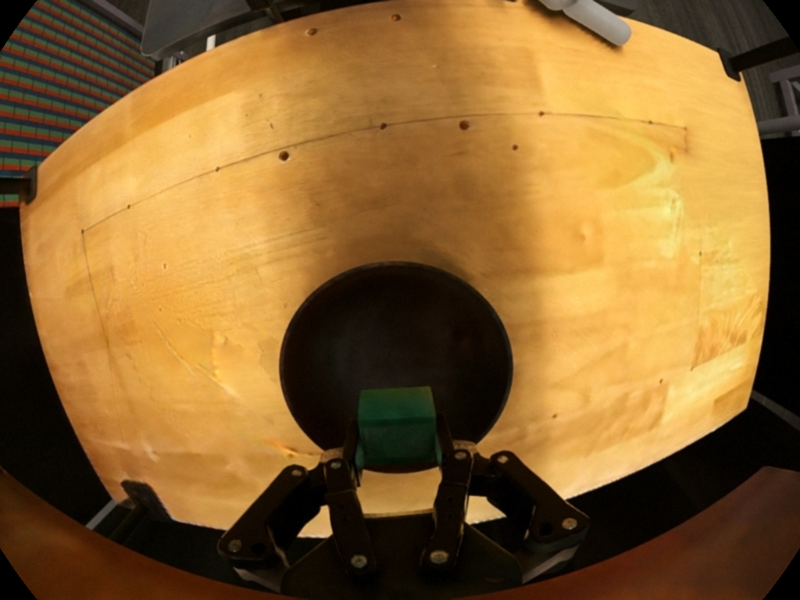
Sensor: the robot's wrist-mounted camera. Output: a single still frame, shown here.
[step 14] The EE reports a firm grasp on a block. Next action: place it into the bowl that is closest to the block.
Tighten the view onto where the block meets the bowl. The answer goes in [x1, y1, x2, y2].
[170, 90, 640, 560]
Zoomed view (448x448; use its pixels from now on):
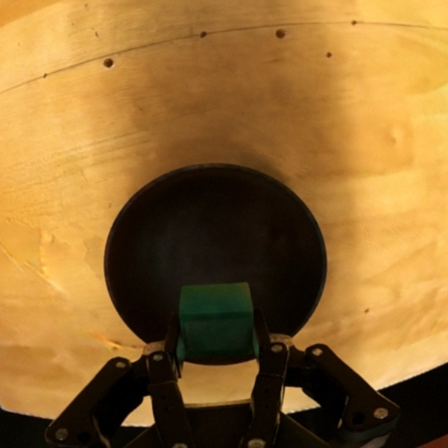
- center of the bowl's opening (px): [215, 280]
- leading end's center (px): [216, 306]
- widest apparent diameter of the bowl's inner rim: 216 px
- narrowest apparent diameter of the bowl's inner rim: 194 px
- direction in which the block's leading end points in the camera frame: [-0.04, -0.35, 0.94]
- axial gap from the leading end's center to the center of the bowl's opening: 35.5 mm
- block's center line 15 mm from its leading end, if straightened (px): [216, 320]
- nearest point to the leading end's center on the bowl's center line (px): [215, 305]
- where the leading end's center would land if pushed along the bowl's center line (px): [216, 281]

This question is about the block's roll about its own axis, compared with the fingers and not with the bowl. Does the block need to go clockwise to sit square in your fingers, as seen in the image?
No

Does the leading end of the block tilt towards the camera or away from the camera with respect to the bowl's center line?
towards

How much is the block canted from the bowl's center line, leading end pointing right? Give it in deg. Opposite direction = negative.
-2

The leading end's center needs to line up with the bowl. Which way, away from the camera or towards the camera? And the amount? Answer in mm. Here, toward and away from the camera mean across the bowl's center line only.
0.8 mm towards
